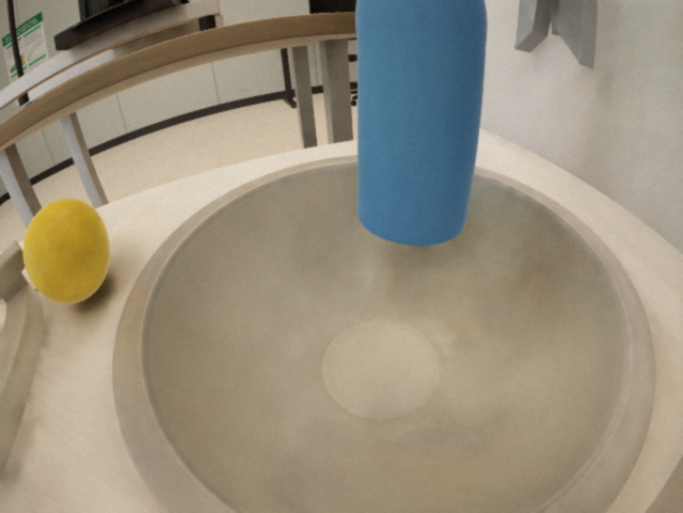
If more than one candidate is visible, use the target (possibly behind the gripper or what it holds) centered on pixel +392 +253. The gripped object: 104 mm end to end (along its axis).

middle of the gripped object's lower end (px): (411, 217)
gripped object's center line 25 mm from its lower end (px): (417, 135)
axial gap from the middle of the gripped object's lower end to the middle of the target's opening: 4 mm
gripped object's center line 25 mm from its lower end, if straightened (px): (415, 136)
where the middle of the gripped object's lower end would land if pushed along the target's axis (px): (410, 228)
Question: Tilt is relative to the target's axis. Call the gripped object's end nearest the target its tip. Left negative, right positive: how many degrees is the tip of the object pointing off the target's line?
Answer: -2°
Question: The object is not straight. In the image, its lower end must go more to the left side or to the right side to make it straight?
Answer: right
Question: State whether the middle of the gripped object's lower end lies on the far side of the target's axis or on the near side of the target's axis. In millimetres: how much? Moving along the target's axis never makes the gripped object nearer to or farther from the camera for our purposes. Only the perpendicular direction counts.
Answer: far side, 13 mm
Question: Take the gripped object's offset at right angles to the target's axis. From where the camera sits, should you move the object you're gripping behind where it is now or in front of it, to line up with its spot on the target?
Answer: In front
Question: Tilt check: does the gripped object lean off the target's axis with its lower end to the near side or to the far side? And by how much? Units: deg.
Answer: near side, 4 degrees
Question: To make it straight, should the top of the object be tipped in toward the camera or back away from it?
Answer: It should be tipped 4 degrees in toward the camera.
